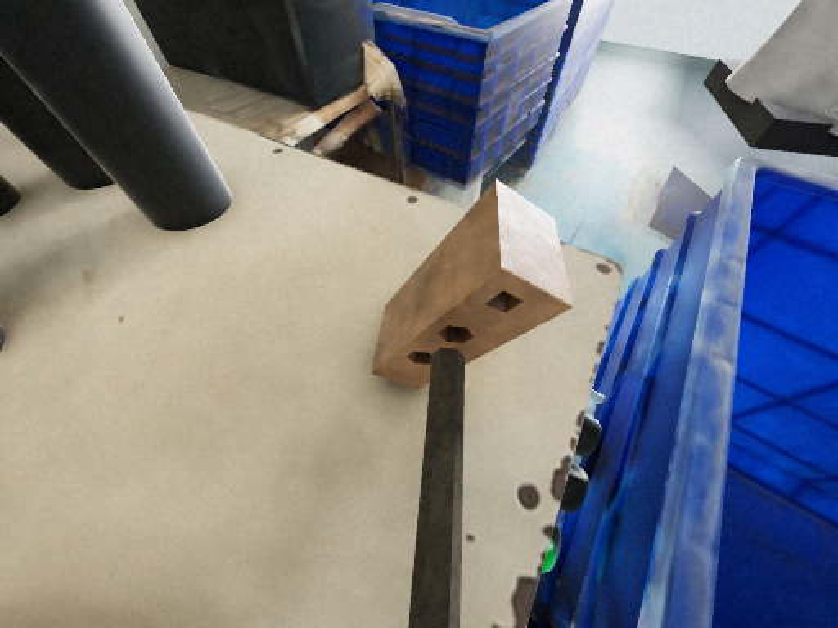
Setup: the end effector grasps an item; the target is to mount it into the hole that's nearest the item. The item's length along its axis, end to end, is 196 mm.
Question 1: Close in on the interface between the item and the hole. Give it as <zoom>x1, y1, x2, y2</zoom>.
<zoom>360, 300, 580, 520</zoom>
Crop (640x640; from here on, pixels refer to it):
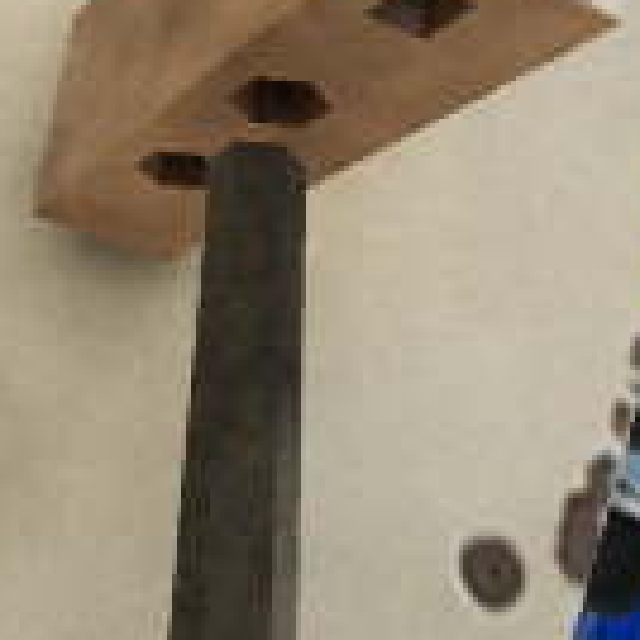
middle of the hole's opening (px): x=279, y=103
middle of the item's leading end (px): x=258, y=162
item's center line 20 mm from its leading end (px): x=248, y=351
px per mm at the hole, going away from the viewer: 4.2
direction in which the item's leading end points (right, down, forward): [0.10, -0.81, 0.57]
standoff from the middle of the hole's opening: 12.5 mm
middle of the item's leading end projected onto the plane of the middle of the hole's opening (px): x=264, y=65
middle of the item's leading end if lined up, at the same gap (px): x=275, y=196
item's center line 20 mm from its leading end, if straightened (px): x=246, y=352

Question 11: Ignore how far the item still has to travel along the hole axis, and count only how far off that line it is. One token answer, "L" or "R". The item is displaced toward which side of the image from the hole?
L

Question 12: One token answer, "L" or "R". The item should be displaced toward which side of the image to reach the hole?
R

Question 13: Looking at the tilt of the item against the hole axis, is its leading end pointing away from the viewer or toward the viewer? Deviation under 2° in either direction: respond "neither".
neither

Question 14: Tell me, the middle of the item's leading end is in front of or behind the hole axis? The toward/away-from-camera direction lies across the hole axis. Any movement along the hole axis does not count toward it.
in front

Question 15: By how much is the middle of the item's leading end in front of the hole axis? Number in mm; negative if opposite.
8.2
